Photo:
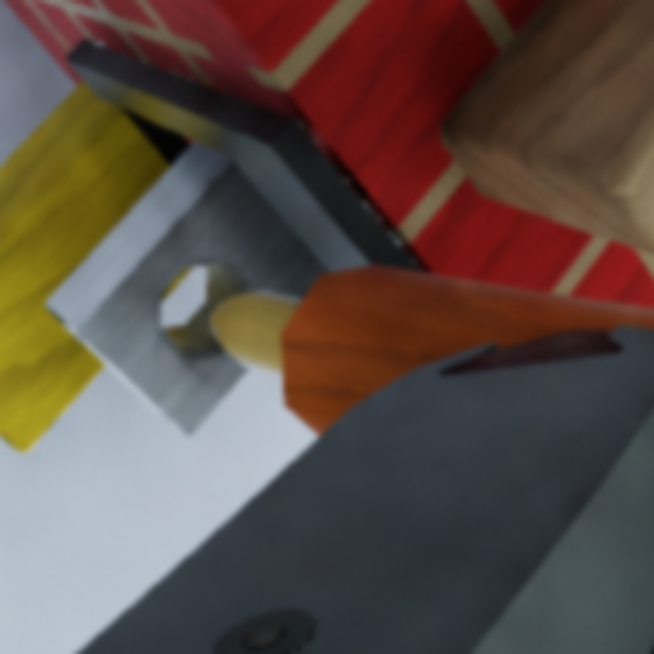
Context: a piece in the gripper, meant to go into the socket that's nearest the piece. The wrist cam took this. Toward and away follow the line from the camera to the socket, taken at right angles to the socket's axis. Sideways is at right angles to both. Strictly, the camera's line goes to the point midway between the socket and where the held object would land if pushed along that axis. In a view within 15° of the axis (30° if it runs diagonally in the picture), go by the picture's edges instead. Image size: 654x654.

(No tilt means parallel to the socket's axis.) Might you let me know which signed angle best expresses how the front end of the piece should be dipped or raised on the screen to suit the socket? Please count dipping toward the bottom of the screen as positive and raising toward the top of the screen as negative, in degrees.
-10.1°
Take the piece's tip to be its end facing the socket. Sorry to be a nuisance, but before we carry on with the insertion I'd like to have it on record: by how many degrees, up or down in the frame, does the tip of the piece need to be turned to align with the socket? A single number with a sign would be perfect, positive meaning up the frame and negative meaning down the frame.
+10.1°
